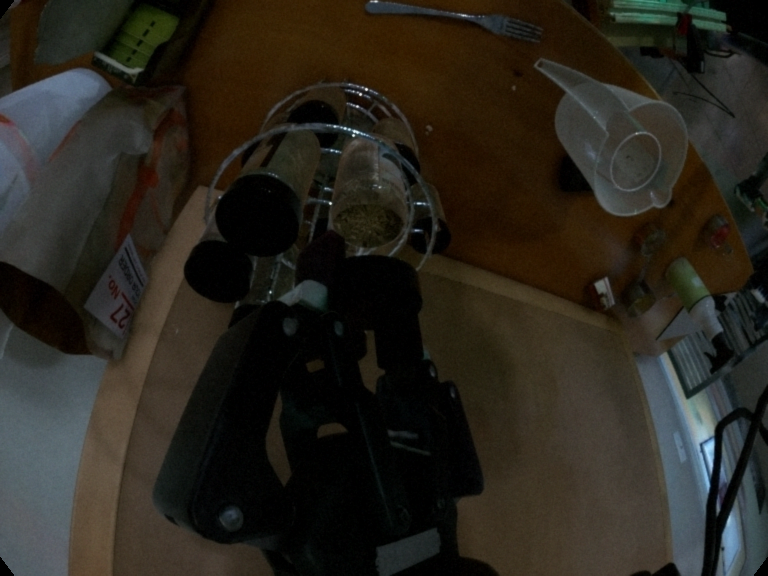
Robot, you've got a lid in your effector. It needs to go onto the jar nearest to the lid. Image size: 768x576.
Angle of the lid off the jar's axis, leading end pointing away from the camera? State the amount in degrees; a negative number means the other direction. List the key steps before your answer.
Leading end at (367, 284)
10 mm back along its center line: (368, 305)
If it were straight, that would be at (367, 303)
The difference has a component of 3.0 px further from the camera
At about 1.51 px/mm, that's 3.0 / 1.51 = 2.0 mm
Its rear end leans asin(2.0 / 10) = 12° that way, so its leading end points nearer to the camera
Answer: -12

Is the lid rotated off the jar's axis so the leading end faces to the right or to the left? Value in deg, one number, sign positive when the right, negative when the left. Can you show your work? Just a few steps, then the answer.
Leading end at (367, 284)
10 mm back along its center line: (368, 305)
If it were straight, that would be at (367, 303)
The difference has a component of 1.2 px to the right
At about 2.42 px/mm, that's 1.2 / 2.42 = 0.5 mm
Its rear end leans asin(0.5 / 10) = 3° that way, so its leading end points to the left
Answer: -3
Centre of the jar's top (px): (368, 222)
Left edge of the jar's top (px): (333, 221)
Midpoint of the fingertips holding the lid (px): (358, 270)
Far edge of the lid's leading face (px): (367, 308)
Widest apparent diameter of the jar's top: 70 px
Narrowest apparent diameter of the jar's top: 55 px
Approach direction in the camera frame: [-0.02, -0.75, 0.66]
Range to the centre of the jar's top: 17.2 cm
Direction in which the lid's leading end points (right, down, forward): [-0.07, -0.87, 0.49]
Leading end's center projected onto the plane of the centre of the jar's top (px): (368, 222)
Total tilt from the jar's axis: 12°
